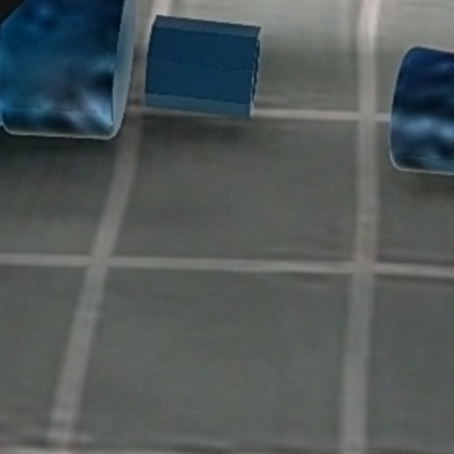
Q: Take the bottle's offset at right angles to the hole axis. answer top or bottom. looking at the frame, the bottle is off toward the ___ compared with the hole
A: top
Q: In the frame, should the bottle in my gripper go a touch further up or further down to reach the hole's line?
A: down
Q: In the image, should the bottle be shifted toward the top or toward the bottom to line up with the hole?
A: Toward the bottom
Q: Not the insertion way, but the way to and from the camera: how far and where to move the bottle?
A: 8.6 mm closer to the camera
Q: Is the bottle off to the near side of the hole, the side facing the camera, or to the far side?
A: far
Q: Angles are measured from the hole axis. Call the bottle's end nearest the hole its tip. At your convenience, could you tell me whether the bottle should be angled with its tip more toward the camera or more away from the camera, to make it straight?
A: Toward
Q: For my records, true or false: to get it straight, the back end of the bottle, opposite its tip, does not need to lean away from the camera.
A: False
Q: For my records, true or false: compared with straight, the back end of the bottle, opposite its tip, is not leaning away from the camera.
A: True
